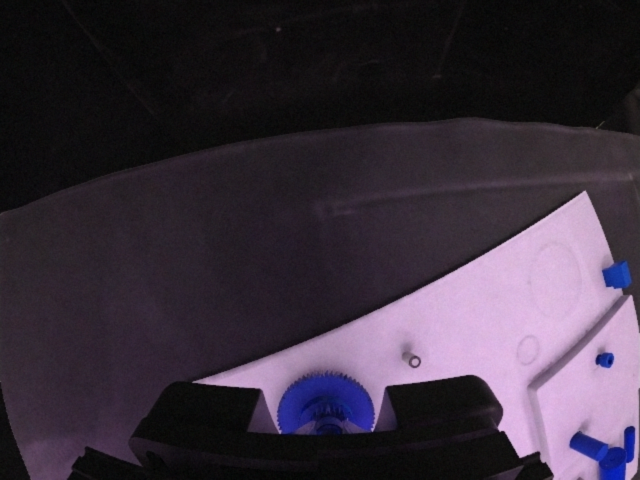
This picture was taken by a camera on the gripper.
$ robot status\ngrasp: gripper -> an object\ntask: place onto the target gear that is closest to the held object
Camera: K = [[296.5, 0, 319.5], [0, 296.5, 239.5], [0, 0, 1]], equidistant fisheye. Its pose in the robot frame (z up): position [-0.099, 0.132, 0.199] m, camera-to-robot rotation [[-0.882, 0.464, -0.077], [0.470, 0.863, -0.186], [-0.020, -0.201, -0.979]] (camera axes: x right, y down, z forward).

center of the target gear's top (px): (325, 425)
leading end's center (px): (328, 421)
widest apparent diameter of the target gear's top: 56 px
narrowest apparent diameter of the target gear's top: 48 px
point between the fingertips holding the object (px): (328, 426)
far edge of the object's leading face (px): (328, 436)
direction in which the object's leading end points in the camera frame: [0.01, 0.18, 0.98]
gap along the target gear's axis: 1.5 mm
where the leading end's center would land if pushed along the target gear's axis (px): (328, 420)
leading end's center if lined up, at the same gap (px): (325, 426)
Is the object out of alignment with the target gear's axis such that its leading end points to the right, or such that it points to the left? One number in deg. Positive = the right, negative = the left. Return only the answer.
-1
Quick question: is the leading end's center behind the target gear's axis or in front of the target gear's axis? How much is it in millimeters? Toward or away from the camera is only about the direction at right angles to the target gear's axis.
in front, 3.9 mm
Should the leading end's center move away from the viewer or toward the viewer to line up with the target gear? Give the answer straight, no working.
away
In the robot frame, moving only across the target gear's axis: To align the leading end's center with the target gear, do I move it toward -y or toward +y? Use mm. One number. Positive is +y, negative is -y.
2.7
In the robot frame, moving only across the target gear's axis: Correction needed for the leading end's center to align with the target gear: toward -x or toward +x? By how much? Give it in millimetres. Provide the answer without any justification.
+x, 3.3 mm
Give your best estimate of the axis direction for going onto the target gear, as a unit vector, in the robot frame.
[0.00, 0.00, -1.00]
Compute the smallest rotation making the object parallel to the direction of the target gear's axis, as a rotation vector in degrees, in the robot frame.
[2, 0, 0]
